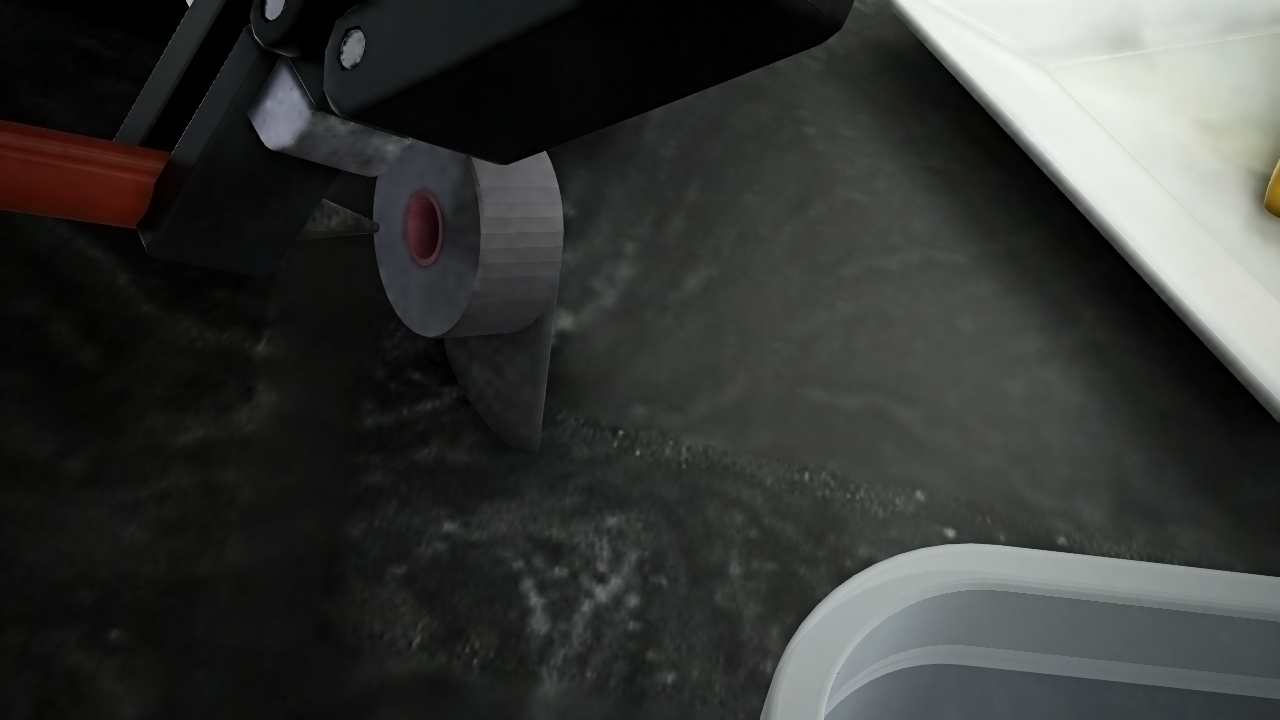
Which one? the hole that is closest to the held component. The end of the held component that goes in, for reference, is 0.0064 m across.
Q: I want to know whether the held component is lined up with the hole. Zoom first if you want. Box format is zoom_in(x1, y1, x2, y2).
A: zoom_in(280, 150, 480, 350)
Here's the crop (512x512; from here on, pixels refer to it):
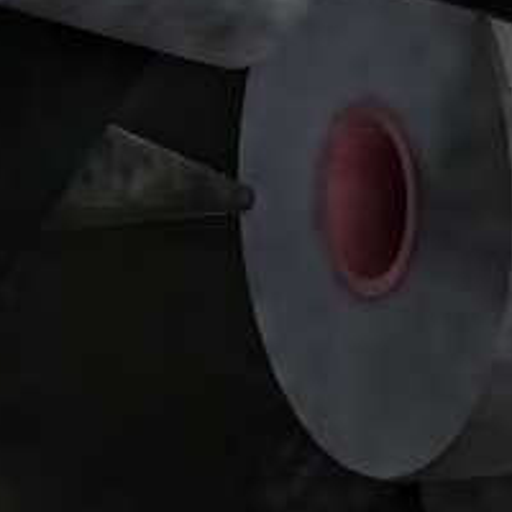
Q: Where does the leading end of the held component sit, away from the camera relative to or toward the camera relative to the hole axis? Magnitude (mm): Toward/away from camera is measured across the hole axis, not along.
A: away, 1.9 mm
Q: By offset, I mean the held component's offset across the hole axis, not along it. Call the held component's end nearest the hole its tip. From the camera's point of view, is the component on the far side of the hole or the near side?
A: The far side
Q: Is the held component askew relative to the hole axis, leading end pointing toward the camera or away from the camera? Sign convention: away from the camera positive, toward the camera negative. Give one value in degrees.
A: +9
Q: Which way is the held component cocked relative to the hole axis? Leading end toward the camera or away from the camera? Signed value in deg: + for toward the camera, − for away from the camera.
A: -9
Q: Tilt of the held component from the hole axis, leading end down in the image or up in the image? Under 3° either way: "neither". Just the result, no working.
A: down
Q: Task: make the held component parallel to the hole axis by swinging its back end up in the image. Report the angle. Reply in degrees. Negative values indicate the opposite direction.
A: -9
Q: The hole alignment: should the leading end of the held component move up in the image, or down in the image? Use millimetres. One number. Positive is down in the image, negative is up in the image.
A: +0.1
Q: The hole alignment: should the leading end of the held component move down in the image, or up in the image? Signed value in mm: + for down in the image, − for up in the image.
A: +0.1
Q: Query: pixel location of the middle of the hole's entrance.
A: (366,199)
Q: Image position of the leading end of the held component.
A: (252,200)
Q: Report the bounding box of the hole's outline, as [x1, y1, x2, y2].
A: [328, 117, 406, 279]
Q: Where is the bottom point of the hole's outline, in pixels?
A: (369,280)
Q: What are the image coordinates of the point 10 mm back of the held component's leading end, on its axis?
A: (124,178)
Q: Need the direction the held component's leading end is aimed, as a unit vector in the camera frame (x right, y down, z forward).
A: [0.67, 0.06, 0.74]
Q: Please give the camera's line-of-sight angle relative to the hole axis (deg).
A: 61°
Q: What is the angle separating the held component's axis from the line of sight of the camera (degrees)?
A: 55°
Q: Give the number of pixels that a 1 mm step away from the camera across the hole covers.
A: 7.2
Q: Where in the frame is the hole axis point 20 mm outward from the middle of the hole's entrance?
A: (90,204)
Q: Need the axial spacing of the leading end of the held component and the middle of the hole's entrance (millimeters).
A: 7.6 mm
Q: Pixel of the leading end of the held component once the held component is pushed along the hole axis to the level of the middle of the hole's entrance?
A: (353,198)
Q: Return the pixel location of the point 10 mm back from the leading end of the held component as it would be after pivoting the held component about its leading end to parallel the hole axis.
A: (112,202)
